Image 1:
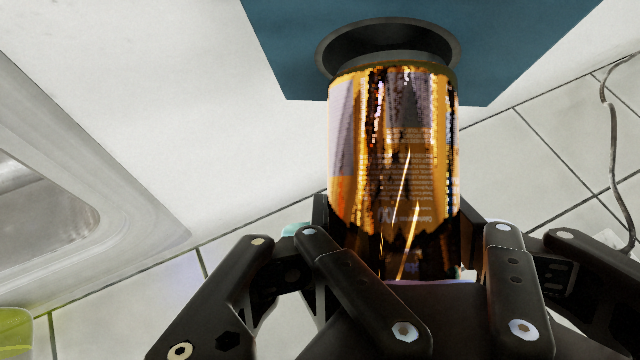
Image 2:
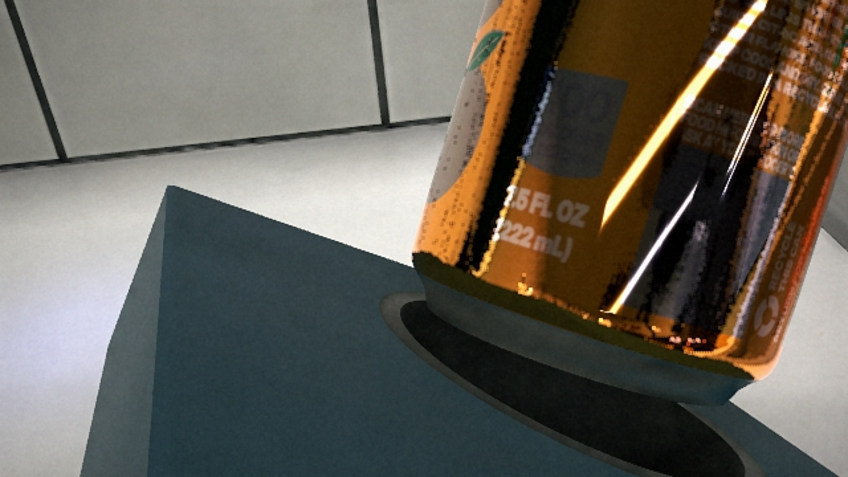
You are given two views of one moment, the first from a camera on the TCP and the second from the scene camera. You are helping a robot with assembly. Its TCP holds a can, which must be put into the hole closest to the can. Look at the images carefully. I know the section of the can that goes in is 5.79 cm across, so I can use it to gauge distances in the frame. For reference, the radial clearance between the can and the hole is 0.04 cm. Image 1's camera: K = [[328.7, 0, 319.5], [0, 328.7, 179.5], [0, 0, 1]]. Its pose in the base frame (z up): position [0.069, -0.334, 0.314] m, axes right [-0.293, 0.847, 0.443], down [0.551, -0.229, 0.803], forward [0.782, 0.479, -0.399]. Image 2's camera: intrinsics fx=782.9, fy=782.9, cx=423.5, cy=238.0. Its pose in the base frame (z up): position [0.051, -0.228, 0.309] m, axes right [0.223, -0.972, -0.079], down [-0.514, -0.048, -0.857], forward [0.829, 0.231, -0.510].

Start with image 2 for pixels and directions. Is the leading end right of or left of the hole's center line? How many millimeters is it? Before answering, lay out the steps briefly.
Leading end at (570, 351), hole at (567, 379)
Gap along the axis ≈ 4.8 mm
Pushed straight in, it lands at (558, 378)
Its miss has a component of 8.7 px left
Scale that way ≈ 6.36 px/mm
Offset = 8.7 / 6.36 = 1.4 mm
Final answer: Left, 1.4 mm
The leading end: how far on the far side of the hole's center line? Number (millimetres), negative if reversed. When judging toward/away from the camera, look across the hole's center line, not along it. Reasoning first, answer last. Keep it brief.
Image 2: leading end at (570, 351), hole at (567, 379)
Image 1: leading end at (389, 71), hole at (384, 62)
Let g be the gap along the axis, d the offset away from image 2's camera, and s the offset to the right in image 2
s ≈ -1.4 mm
In image 2 it looks 4.2 mm out along the axis: 0.98 g + 0.22 d = 4.2
In image 1 it looks 2.4 mm across the axis (right is positive): -0.64 d - 0.77 s = 2.4
Solving: g = 4.7 mm, d = -2.1 mm
Final answer: -2.1
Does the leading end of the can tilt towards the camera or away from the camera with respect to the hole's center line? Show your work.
If it were straight, the can would be seen about 79° from end-on
It's seen about 83° from end-on
Its back end leans 83 - 79 = 4° away from the camera, so its leading end points towards the camera
Final answer: Towards
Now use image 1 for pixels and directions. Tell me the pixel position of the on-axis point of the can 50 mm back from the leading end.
(390, 179)
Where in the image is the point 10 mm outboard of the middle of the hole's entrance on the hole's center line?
(383, 82)
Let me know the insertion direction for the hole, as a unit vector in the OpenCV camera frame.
[0.07, -0.99, 0.15]
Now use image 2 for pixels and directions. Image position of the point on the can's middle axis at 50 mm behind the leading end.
(663, 48)
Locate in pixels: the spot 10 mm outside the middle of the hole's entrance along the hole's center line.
(592, 324)
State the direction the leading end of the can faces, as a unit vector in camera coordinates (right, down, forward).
[-0.29, 0.96, 0.04]
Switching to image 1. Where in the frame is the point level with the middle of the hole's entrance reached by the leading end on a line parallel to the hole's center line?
(389, 61)
